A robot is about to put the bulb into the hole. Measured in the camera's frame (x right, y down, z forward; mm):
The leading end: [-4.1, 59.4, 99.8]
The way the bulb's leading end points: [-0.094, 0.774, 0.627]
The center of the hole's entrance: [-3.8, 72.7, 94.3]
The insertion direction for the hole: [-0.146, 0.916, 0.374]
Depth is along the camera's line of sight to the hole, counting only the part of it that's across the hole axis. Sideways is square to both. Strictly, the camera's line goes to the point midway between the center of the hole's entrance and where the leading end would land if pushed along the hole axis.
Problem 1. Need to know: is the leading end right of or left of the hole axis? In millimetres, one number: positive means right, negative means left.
-3.4
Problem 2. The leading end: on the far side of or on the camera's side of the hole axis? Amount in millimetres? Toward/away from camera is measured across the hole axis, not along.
9.7 mm to the far side
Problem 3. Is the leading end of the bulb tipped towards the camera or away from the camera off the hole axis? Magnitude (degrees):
17° away
